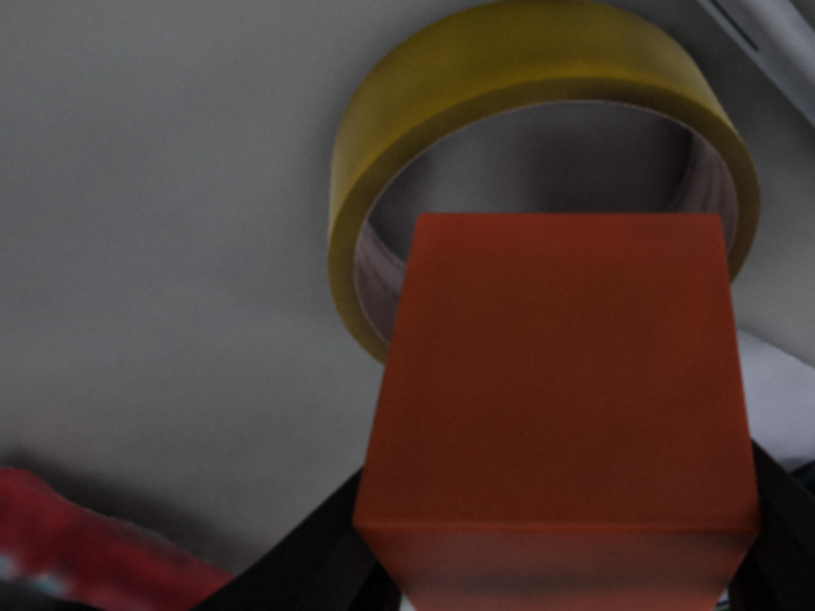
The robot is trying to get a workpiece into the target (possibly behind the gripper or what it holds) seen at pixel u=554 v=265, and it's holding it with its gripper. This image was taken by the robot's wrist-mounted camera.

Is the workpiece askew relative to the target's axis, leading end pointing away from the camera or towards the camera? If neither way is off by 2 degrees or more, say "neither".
Towards
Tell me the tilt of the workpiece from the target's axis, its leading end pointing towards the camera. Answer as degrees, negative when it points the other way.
6
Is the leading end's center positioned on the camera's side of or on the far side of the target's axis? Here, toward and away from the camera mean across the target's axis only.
Camera's side
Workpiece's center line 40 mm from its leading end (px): (567, 521)
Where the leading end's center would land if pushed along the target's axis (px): (555, 252)
